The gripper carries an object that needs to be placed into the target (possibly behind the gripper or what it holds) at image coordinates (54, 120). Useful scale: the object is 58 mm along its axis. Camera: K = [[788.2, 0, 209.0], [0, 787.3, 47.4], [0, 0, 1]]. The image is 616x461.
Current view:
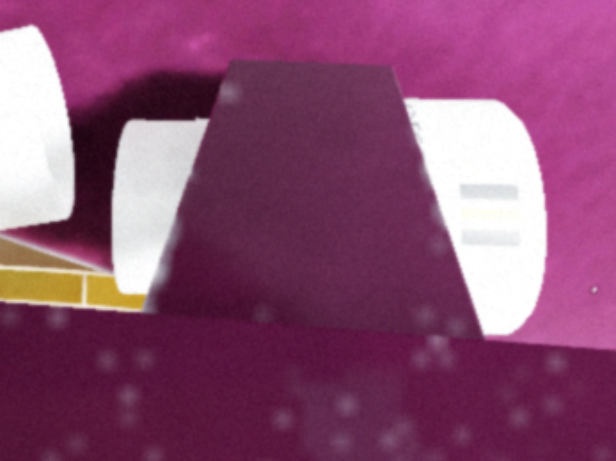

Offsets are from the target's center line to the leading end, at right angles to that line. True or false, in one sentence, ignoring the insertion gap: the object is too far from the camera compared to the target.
False, it is not too far from the camera.
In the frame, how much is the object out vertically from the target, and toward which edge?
15 mm, toward the bottom edge
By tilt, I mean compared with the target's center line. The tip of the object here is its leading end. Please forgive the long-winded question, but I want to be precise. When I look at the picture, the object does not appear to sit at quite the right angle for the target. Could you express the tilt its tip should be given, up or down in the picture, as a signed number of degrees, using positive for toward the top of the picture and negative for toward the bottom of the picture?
-12.0°
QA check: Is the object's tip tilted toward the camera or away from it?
The tip is tilted 3.6° away from the camera.
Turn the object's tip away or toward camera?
toward
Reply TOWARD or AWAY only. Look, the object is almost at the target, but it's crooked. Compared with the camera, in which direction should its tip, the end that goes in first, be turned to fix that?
TOWARD
